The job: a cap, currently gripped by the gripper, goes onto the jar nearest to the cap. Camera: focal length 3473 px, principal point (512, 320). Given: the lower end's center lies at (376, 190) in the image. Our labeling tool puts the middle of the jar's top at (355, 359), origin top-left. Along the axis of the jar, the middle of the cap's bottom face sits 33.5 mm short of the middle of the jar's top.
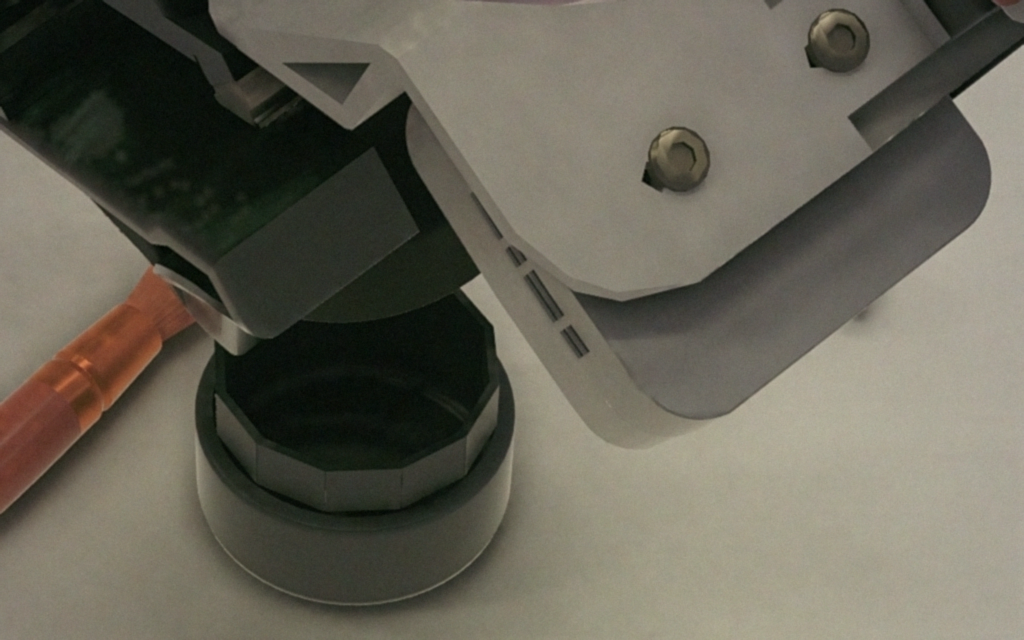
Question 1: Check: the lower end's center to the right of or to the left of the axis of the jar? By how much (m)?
Right, 0.0024 m
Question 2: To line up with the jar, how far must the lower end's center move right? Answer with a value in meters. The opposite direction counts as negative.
-0.0024
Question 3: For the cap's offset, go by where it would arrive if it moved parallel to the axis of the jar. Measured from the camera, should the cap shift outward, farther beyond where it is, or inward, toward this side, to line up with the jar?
Inward
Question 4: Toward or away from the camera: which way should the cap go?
Toward the camera
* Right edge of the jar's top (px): (500, 362)
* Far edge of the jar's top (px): (358, 250)
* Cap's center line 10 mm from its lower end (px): (357, 141)
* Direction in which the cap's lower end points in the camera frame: [0.22, 0.64, 0.74]
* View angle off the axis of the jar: 39.8°
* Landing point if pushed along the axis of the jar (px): (372, 348)
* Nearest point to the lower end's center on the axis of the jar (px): (358, 200)
